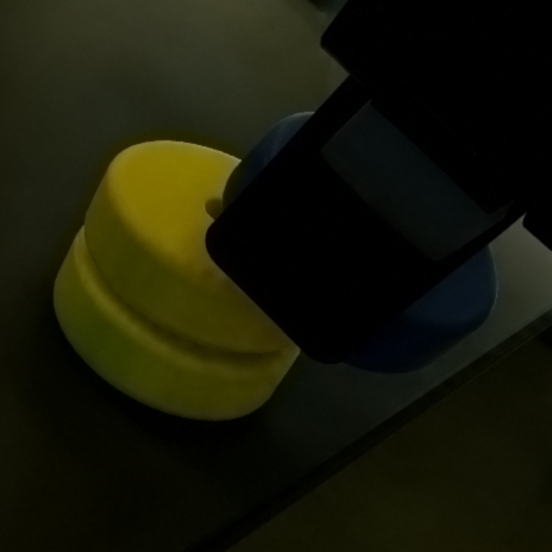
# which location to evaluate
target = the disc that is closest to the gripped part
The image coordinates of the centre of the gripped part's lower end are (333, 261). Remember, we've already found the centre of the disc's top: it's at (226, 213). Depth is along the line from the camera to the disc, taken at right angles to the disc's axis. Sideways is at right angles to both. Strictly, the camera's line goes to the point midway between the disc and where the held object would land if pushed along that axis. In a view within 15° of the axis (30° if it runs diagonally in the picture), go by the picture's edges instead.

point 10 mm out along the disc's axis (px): (258, 158)
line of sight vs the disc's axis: 60.7°
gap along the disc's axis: 4.3 mm
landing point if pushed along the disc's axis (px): (317, 284)
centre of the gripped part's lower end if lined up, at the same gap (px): (240, 189)
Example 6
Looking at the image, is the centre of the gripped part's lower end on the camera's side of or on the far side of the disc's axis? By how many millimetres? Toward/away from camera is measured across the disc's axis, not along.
camera's side, 4.7 mm
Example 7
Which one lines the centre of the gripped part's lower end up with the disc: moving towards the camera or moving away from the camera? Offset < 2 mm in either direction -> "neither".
away
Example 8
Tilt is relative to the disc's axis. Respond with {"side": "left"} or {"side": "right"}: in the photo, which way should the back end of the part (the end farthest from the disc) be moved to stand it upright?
{"side": "left"}
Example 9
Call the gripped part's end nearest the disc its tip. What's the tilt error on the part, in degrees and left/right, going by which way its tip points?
10.7° left
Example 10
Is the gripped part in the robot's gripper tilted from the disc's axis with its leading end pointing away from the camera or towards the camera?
away
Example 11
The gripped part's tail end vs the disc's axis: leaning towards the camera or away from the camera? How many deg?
towards, 7.5°
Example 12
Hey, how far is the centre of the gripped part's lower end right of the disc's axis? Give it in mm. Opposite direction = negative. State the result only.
15.7
